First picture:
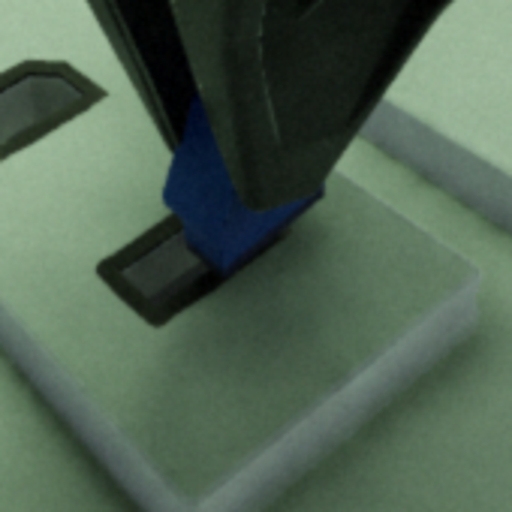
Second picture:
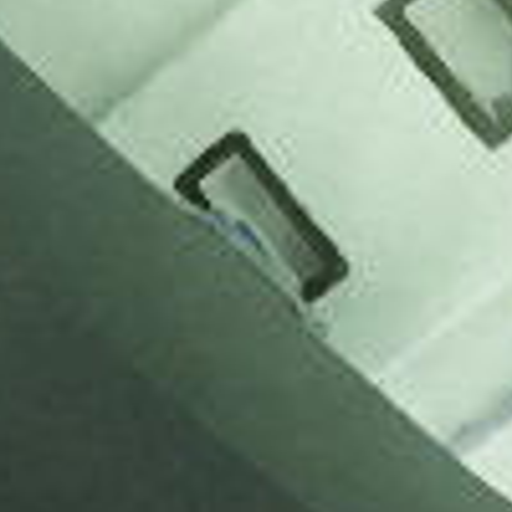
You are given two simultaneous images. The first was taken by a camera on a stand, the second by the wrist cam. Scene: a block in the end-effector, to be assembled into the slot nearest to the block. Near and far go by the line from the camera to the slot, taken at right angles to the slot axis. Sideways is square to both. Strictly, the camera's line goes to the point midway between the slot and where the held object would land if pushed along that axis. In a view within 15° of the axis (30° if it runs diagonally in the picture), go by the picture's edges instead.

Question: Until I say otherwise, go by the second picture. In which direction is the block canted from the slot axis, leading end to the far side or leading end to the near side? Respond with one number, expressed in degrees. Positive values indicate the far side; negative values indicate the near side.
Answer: -1

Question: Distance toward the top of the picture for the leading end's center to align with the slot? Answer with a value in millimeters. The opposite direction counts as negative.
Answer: 8

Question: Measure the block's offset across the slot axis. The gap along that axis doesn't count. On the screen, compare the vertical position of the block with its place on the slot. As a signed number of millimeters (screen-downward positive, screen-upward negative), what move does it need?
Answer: -8 mm

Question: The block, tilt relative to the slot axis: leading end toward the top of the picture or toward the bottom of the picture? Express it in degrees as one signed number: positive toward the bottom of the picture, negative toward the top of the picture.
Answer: 6

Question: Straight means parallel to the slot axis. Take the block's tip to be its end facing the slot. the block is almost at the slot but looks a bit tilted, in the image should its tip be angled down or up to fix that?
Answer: its tip should be angled up.
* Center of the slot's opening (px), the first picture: (192, 249)
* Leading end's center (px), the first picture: (255, 221)
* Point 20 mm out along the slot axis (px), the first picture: (192, 145)
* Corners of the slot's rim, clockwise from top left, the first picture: (117, 270), (224, 196), (266, 229), (156, 307)
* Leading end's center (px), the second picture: (267, 291)
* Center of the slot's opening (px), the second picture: (259, 225)
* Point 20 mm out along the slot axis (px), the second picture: (214, 248)
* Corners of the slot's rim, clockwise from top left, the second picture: (193, 184), (235, 150), (327, 267), (283, 300)
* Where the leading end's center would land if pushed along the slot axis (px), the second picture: (274, 287)
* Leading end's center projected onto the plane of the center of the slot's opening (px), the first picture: (254, 237)

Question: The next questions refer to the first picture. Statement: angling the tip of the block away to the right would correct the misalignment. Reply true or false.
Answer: false

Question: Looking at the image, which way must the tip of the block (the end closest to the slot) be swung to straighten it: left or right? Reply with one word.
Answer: left

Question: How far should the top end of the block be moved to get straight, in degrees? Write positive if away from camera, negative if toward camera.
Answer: +5°

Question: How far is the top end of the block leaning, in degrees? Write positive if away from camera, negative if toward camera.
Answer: -5°
